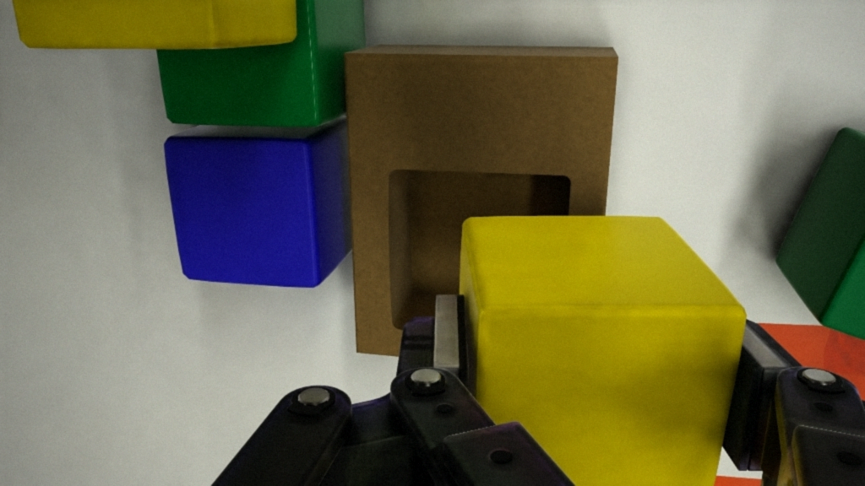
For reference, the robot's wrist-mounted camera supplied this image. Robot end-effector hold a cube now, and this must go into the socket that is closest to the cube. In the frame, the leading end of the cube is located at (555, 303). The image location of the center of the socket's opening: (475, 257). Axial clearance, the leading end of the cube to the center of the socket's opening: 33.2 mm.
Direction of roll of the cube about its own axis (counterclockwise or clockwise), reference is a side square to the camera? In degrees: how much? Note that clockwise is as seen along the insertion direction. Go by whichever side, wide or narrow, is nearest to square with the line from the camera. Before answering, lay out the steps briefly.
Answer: Across its leading end, its midline runs from (458, 302) to (651, 303)
Square to the camera, that would run from (464, 331) to (650, 273)
So it's rolled about 20° clockwise
Answer: 20° clockwise
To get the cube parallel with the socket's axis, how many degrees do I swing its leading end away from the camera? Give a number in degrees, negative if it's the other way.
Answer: 1
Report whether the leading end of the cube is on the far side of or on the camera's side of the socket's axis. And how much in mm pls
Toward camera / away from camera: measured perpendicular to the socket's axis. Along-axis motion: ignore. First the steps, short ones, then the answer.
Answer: Leading end at (555, 303), socket at (475, 257)
Gap along the axis ≈ 33.2 mm
Pushed straight in, it lands at (559, 258)
Its miss has a component of 19.5 px towards the camera
Scale that way ≈ 3.05 px/mm
Offset = 19.5 / 3.05 = 6.4 mm
Answer: 6.4 mm to the camera's side
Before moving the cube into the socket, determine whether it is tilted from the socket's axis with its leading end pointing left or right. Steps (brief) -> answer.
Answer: Leading end at (555, 303)
50 mm back along its center line: (595, 423)
If it were straight, that would be at (545, 407)
The difference has a component of 53.1 px right
At about 5.3 px/mm, that's 53.1 / 5.3 = 10.0 mm
Its tail end leans asin(10.0 / 50) = 12° that way, so its leading end points left
Answer: Left
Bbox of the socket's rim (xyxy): [387, 167, 571, 344]
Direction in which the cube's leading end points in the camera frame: [0.01, -0.39, 0.92]
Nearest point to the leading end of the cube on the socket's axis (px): (457, 300)
